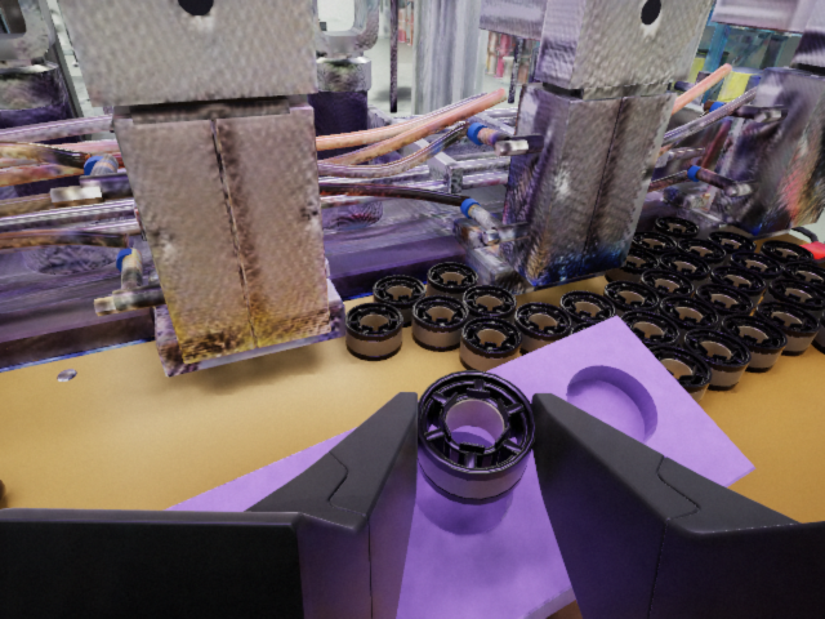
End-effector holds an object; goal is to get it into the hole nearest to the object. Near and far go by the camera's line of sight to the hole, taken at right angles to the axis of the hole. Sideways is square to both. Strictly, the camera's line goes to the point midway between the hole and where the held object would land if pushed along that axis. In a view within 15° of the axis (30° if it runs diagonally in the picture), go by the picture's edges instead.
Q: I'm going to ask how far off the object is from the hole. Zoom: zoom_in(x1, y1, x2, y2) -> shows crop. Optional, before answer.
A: zoom_in(350, 400, 560, 610)
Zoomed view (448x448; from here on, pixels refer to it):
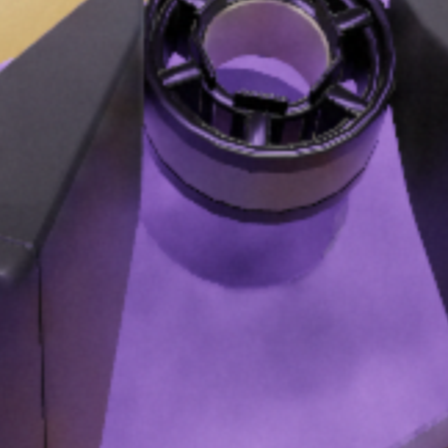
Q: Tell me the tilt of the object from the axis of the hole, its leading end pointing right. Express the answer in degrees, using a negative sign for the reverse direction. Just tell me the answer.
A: +8
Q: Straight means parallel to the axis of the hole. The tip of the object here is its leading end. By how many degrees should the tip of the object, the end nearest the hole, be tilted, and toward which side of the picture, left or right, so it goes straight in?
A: 8° to the left
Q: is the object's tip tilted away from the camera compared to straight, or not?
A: no
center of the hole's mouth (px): (240, 171)
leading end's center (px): (257, 108)
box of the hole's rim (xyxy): [128, 67, 350, 289]
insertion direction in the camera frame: [-0.08, 0.61, 0.79]
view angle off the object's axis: 30 degrees
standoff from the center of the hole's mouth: 18 mm
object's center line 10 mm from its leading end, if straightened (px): (274, 70)
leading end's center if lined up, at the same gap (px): (266, 114)
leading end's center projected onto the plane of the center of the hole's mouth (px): (231, 166)
